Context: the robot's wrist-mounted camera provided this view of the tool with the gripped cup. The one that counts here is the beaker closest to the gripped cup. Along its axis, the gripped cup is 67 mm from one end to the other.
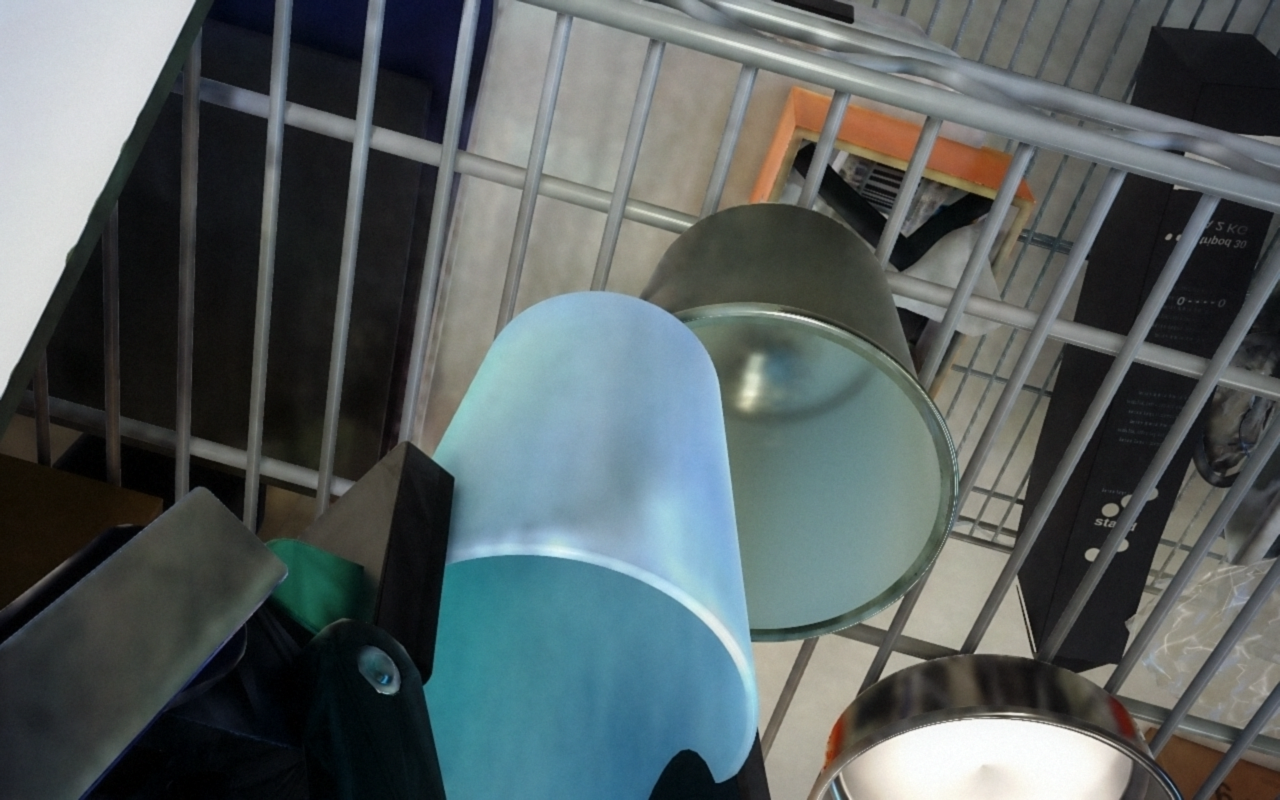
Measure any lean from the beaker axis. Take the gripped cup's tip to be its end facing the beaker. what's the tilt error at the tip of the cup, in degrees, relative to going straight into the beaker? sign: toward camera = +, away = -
+2°
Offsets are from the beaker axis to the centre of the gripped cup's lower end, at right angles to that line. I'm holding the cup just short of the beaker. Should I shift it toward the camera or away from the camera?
I should shift it away from the camera.
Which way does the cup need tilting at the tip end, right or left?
Right
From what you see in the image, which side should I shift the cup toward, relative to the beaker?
The right
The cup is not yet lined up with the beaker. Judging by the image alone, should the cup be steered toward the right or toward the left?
Toward the right
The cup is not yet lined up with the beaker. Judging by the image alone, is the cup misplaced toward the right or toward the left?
Toward the left
